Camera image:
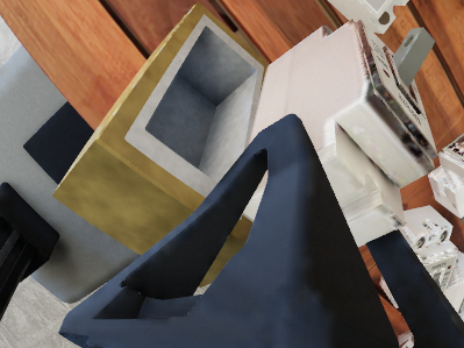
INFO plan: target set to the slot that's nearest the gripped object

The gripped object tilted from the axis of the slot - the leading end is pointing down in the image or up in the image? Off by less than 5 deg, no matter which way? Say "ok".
ok

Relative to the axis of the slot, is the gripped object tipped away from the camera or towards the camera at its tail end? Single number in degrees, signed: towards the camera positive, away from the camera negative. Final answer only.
0

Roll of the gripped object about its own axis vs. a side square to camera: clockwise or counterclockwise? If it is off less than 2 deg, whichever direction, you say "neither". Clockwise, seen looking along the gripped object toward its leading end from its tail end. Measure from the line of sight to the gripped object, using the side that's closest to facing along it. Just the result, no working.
counterclockwise
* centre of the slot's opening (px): (217, 94)
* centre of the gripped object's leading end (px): (287, 151)
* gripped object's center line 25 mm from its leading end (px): (342, 117)
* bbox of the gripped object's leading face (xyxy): [234, 67, 316, 262]
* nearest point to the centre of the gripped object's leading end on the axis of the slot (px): (236, 77)
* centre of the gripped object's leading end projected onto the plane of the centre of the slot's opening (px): (265, 166)
